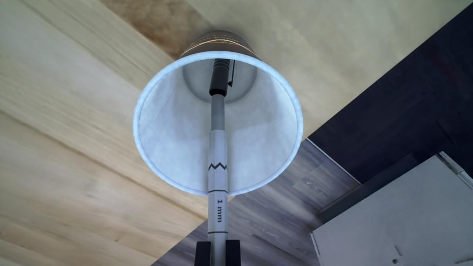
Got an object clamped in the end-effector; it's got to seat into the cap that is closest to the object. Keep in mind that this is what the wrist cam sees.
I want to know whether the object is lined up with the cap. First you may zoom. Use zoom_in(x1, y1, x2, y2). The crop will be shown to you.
zoom_in(180, 50, 280, 150)
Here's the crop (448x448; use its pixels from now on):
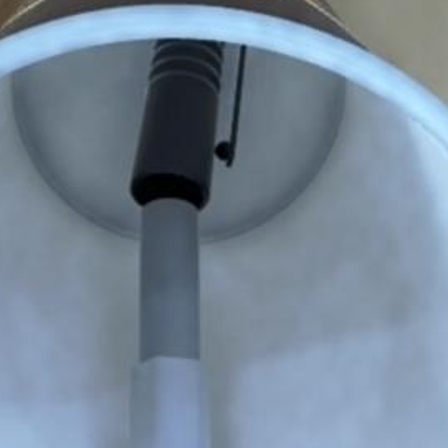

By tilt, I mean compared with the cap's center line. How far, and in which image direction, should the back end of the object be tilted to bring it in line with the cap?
6.5° to the left

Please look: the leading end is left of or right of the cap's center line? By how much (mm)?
0.4 mm right

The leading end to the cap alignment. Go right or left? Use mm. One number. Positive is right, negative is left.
-0.4

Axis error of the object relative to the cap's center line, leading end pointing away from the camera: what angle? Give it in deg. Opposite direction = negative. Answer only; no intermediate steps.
1.0
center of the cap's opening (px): (169, 195)
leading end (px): (169, 214)
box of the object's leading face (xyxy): [140, 198, 198, 230]
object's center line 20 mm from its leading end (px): (169, 330)
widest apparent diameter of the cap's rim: 67 px
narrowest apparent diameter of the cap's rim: 37 px
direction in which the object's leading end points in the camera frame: [-0.03, -0.90, 0.43]
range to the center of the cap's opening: 18.5 cm
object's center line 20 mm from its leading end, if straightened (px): (154, 330)
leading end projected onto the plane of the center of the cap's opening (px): (171, 197)
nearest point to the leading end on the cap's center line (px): (167, 212)
